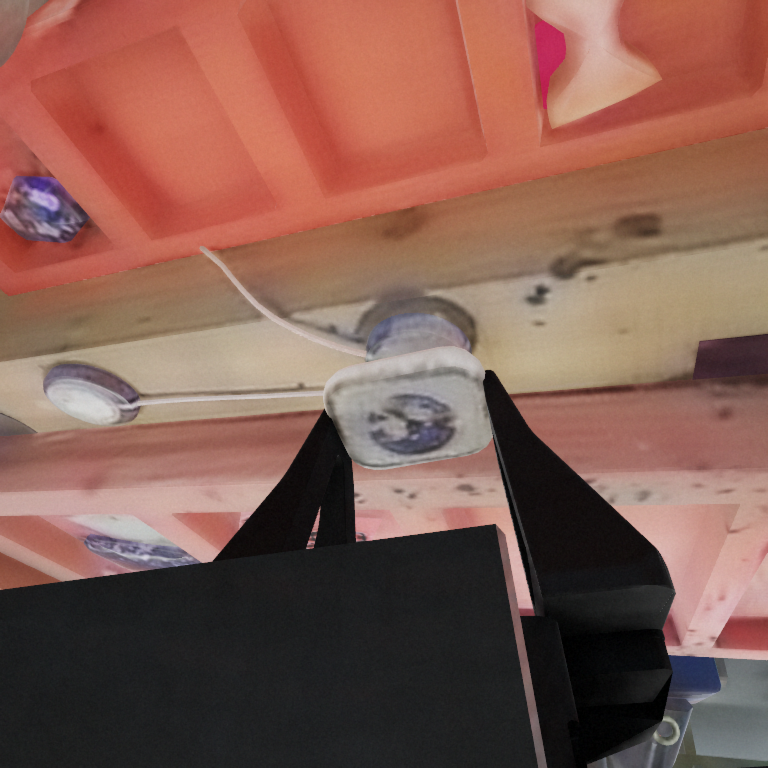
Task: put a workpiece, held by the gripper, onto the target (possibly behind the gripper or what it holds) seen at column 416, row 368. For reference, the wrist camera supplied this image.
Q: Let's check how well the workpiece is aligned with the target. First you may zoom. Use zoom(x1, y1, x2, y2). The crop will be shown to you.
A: zoom(250, 240, 550, 540)
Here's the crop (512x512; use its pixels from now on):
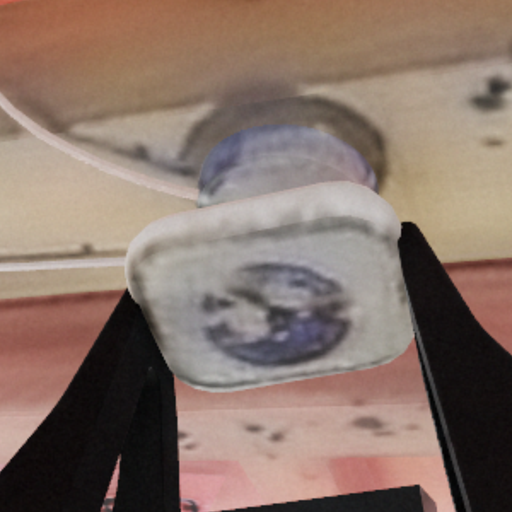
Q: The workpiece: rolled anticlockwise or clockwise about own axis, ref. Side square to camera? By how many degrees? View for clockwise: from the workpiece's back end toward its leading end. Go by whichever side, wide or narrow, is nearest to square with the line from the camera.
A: anticlockwise, 13 deg
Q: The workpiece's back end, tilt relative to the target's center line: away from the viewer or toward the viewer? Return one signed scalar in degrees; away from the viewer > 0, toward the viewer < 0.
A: -10
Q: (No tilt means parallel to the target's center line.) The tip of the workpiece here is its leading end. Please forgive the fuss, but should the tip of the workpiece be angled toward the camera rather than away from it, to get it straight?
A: Yes
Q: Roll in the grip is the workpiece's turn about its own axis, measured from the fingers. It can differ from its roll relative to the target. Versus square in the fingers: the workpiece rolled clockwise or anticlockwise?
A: anticlockwise
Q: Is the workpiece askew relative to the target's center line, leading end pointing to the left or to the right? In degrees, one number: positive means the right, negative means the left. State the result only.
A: -5
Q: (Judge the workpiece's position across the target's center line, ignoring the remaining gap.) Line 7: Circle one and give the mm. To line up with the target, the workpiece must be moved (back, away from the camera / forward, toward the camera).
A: Back, away from the camera, 9.0 mm
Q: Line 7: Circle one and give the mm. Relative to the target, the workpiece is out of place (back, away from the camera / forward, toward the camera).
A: Forward, toward the camera, 9.0 mm
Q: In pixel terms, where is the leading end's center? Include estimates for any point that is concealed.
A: [273, 271]
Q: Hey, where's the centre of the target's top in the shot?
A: [284, 219]
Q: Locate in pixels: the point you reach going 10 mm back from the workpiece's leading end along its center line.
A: [275, 313]
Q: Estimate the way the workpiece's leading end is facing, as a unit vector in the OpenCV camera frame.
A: [0.02, -0.68, 0.74]
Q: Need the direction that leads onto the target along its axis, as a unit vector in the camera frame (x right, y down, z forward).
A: [0.11, -0.79, 0.60]
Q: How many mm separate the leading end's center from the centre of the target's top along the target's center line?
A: 18.9 mm
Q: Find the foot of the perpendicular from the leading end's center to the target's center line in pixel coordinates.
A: [276, 300]
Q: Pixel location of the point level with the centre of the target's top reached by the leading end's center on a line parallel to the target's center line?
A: [282, 188]
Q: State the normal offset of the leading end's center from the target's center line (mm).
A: 9.0 mm
